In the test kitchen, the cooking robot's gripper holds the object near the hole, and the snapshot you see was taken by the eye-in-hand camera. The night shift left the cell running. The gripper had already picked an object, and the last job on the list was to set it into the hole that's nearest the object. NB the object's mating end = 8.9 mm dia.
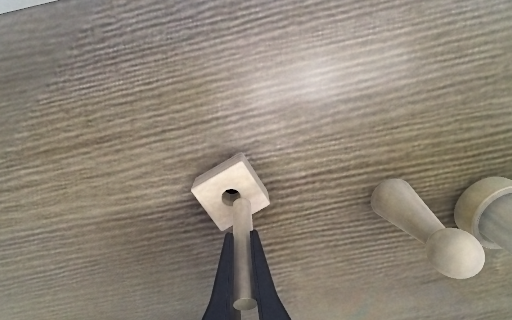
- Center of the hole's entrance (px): (231, 198)
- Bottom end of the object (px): (241, 203)
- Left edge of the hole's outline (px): (221, 198)
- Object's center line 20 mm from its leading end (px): (243, 237)
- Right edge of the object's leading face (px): (250, 203)
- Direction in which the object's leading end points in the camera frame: [-0.07, -0.60, 0.79]
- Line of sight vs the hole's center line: 27°
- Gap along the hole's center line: 5.4 mm
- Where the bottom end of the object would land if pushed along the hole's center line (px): (241, 198)
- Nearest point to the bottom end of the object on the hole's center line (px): (231, 203)
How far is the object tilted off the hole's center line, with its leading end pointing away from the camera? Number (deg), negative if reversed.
-18
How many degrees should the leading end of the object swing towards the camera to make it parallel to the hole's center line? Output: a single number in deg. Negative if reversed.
-18
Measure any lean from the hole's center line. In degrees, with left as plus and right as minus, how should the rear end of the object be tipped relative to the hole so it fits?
+2°
